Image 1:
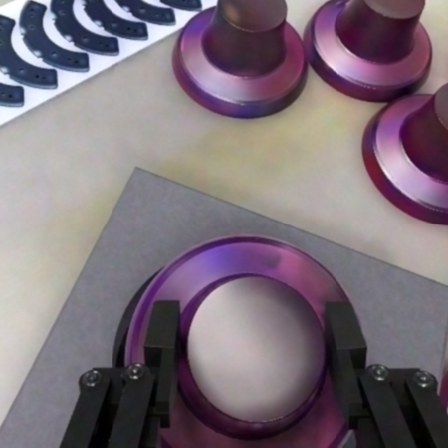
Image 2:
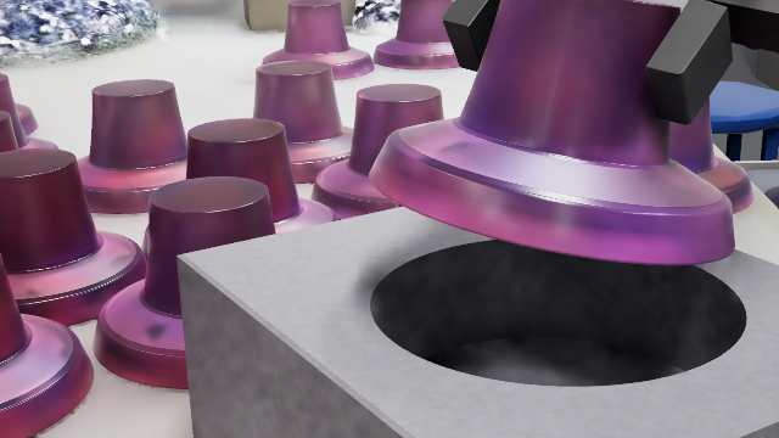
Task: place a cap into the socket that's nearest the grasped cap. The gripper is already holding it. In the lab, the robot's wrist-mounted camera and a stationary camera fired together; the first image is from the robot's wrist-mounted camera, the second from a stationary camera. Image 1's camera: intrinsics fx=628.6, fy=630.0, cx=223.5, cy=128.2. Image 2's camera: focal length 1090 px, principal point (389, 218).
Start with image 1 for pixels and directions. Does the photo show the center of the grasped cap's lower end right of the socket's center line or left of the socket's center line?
right
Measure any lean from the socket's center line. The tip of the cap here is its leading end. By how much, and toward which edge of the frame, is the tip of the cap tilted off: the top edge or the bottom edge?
10° toward the top edge
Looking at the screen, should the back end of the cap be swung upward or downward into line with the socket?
upward
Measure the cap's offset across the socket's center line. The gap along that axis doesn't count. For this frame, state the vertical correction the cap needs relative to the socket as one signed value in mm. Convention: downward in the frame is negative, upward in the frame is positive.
+3.8 mm
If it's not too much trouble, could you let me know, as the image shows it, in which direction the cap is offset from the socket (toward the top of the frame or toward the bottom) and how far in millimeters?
Toward the bottom of the frame, 3.8 mm
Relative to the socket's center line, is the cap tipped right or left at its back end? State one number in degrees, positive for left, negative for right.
6
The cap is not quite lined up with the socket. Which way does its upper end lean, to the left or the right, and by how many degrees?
To the left, 6°
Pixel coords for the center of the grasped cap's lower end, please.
(246, 355)
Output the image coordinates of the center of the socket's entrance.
(227, 357)
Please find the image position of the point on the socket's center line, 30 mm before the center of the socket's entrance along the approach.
(238, 334)
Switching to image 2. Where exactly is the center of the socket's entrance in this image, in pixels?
(553, 300)
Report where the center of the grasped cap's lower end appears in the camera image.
(548, 206)
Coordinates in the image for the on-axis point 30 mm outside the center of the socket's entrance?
(557, 168)
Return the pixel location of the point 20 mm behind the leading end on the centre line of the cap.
(567, 116)
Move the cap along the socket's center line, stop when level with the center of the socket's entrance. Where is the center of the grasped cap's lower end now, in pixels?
(546, 290)
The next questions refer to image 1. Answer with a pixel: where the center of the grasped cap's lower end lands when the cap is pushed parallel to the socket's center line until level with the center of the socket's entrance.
(238, 368)
